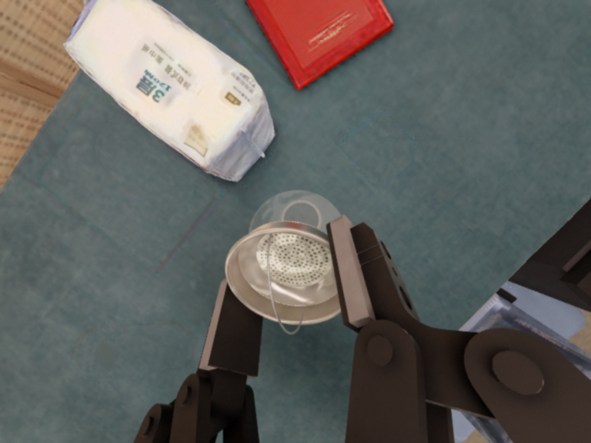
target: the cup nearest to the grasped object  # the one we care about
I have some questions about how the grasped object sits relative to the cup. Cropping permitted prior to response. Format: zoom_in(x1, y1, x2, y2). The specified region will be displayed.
zoom_in(170, 170, 410, 410)
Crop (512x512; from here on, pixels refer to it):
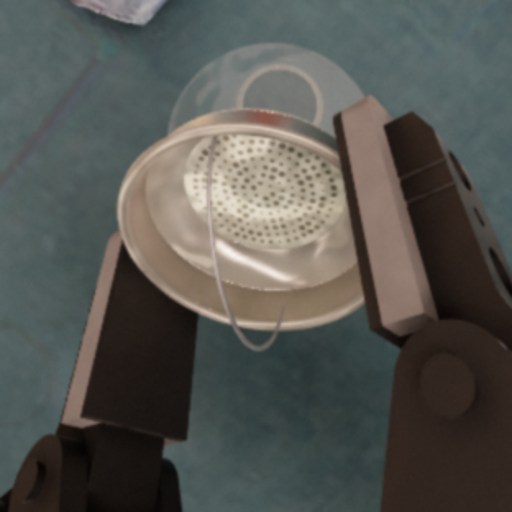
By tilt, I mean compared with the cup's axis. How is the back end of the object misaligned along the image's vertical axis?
Tilted down
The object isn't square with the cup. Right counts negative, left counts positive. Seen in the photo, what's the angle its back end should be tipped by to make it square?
-6°
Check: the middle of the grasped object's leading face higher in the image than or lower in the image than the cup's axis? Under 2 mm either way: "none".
none
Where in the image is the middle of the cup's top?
(271, 150)
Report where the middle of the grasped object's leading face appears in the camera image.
(263, 189)
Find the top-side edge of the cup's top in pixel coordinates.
(271, 41)
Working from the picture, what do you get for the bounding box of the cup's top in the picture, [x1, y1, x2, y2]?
[166, 42, 379, 253]
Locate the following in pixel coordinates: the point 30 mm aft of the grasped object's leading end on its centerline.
(234, 314)
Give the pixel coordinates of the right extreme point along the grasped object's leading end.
(357, 197)
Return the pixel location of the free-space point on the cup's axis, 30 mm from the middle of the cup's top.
(267, 170)
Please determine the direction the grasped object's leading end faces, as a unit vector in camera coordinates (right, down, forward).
[0.14, -0.51, 0.85]
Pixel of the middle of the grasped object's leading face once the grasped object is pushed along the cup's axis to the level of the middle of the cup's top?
(270, 151)
